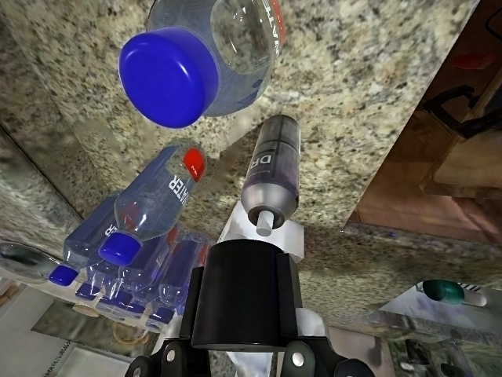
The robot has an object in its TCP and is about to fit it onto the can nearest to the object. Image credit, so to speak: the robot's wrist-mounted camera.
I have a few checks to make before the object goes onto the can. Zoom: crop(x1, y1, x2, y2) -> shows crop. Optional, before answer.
crop(170, 190, 330, 350)
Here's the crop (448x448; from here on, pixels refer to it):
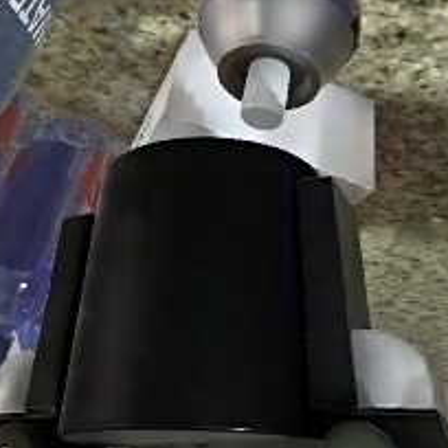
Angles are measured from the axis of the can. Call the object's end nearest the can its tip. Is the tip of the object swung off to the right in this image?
No.
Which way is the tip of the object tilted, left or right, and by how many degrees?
Left, 10 degrees
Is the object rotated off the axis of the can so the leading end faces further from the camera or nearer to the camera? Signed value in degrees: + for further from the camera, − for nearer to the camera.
-4
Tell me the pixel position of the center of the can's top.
(261, 119)
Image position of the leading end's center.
(212, 188)
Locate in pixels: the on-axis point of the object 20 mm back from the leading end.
(208, 280)
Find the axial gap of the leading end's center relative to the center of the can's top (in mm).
24
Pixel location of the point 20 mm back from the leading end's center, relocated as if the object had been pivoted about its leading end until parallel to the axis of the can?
(193, 276)
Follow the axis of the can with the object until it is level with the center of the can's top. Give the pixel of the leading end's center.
(230, 105)
